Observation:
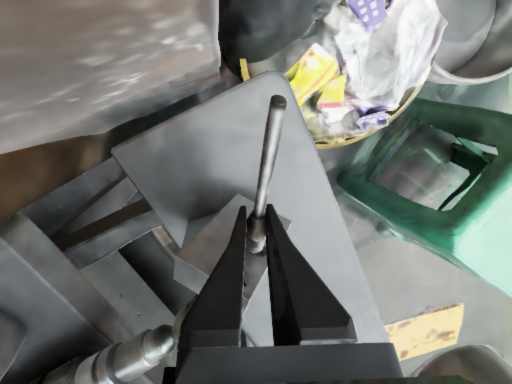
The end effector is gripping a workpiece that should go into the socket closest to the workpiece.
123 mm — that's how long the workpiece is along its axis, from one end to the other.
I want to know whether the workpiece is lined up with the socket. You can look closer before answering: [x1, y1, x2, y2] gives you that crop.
[200, 180, 300, 280]
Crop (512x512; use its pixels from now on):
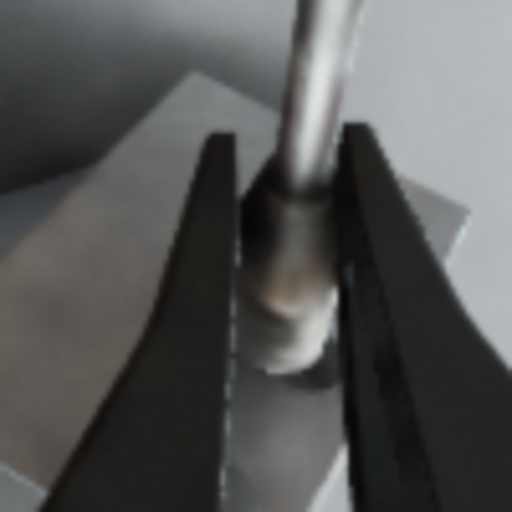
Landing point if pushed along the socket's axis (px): (265, 345)
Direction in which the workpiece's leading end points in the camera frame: [-0.08, 0.53, 0.84]
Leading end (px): (271, 328)
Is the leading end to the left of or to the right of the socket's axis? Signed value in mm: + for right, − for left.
-4.0
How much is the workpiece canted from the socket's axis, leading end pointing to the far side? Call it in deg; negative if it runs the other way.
21.2
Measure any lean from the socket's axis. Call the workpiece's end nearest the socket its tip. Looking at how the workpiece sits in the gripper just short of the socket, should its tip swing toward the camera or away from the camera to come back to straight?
Its tip should swing 21.2° toward the camera.
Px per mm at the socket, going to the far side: 5.4
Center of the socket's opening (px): (293, 350)
